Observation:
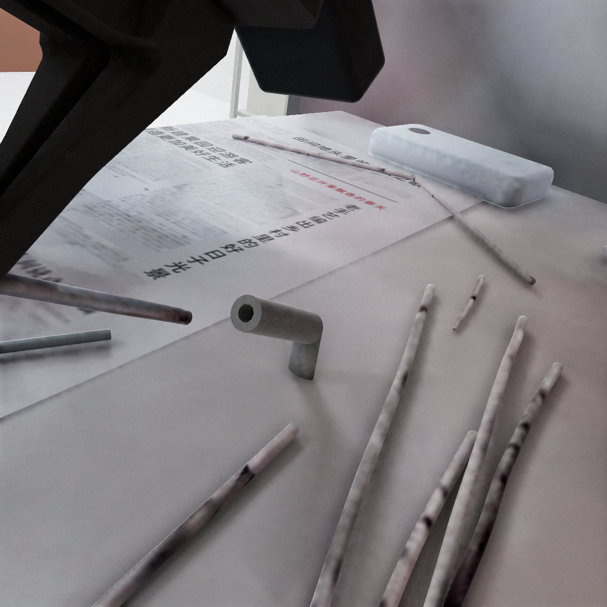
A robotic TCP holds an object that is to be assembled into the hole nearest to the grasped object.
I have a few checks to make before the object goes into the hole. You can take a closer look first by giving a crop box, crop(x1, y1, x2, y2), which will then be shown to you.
crop(110, 230, 310, 430)
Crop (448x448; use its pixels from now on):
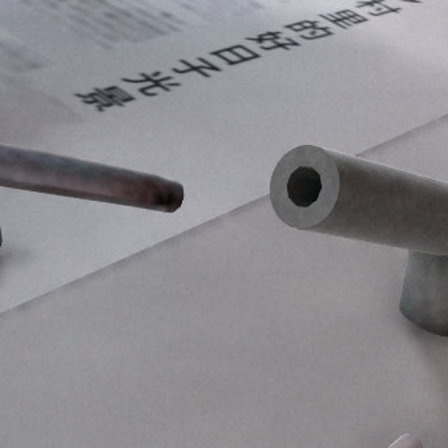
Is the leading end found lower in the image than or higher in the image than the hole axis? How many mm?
lower, 5.3 mm
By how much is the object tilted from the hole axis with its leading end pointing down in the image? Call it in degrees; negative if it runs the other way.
0
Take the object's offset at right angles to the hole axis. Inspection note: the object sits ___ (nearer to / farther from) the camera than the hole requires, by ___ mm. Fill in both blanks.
Farther from, 3.4 mm
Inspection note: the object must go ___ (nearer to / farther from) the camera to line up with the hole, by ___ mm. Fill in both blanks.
Nearer to, 3.4 mm
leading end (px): [171, 195]
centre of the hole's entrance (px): [304, 186]
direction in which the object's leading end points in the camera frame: [0.48, 0.14, 0.87]
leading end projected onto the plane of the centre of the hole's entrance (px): [278, 216]
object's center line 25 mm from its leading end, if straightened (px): [37, 170]
